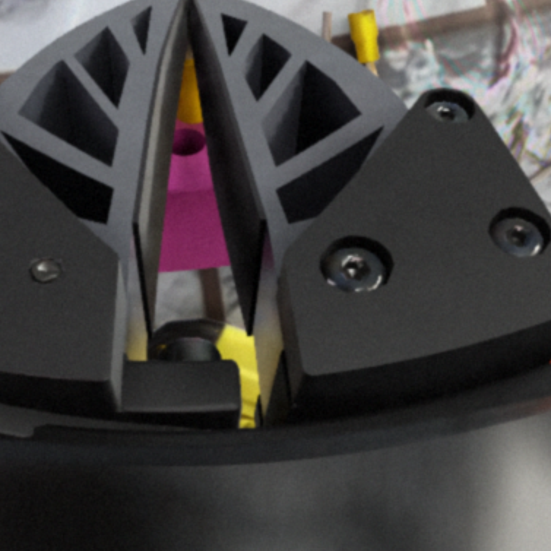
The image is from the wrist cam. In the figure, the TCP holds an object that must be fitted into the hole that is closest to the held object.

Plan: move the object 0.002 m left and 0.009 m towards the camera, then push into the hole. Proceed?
Yes. It's already straight, so go ahead.
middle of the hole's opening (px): (184, 141)
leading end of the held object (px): (192, 113)
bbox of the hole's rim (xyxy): [163, 128, 206, 156]
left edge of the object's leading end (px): (174, 114)
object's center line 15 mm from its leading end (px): (189, 59)
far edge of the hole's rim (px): (184, 128)
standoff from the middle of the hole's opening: 0.001 m
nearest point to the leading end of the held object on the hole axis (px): (184, 139)
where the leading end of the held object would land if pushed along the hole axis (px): (192, 115)
